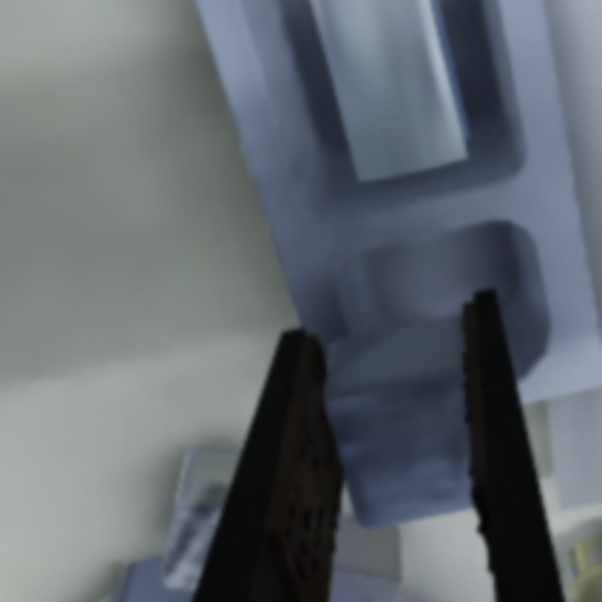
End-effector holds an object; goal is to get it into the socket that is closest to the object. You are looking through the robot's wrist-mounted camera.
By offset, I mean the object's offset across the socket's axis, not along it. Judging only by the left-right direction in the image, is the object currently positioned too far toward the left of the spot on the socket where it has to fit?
Yes

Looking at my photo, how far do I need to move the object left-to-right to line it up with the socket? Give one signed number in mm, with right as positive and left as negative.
+7.0 mm

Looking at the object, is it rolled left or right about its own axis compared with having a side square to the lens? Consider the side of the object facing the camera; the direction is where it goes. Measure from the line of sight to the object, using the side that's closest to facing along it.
Left

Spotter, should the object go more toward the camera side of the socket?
Yes

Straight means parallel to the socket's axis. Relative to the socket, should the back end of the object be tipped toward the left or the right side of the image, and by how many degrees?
Toward the right side, 3 degrees

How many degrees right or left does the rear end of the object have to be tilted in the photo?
3° right.
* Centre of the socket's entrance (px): (446, 314)
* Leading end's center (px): (416, 388)
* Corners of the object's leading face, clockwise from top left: (327, 336), (472, 308), (499, 436), (363, 463)
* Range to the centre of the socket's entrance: 19.3 cm
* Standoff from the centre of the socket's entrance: 2.7 mm
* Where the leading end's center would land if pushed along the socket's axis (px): (415, 378)
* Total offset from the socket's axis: 15.8 mm
